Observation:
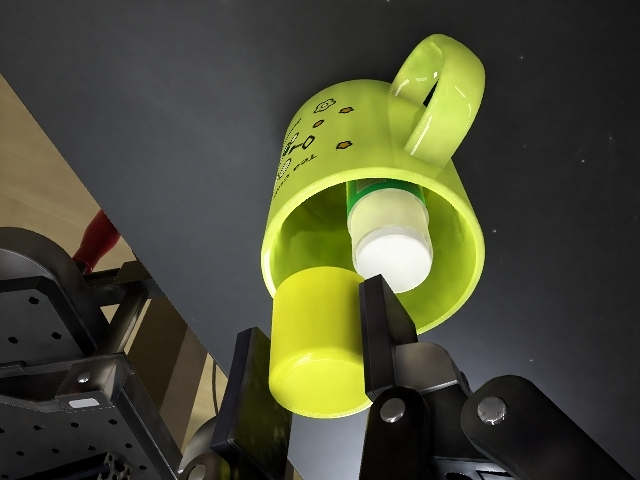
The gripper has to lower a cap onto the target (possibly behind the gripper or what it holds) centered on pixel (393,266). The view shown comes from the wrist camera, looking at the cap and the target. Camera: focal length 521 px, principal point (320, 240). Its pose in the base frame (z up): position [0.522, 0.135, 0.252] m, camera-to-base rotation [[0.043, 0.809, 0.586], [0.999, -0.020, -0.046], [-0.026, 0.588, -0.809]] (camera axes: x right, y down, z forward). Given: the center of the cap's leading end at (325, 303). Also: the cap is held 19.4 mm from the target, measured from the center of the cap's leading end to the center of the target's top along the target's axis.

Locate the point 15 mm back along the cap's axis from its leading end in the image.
(326, 343)

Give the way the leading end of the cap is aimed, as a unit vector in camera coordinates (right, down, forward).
[-0.02, -0.66, 0.75]

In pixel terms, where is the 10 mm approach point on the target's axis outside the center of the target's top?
(396, 286)

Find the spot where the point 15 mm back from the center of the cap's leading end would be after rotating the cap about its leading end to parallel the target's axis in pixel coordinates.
(324, 340)

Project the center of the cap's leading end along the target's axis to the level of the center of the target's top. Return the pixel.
(326, 262)

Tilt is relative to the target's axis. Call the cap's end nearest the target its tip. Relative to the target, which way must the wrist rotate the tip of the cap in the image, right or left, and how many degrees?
Right, 2 degrees

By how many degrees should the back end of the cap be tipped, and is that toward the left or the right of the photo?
2°, toward the left.

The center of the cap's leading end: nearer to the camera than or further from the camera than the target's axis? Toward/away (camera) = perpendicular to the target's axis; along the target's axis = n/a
Nearer

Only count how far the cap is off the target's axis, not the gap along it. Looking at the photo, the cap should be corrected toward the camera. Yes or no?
No

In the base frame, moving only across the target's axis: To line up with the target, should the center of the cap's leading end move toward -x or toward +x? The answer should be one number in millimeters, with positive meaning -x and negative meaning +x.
-2

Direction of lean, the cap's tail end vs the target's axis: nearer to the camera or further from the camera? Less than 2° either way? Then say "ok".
Further

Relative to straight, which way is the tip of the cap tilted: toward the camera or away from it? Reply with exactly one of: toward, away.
toward

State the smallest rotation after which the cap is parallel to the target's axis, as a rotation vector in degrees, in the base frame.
[2, -5, 0]

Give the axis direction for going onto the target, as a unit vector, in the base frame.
[0.00, 0.00, -1.00]

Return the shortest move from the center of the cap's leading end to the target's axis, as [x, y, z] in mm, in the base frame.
[2.2, 22.2, 0.0]
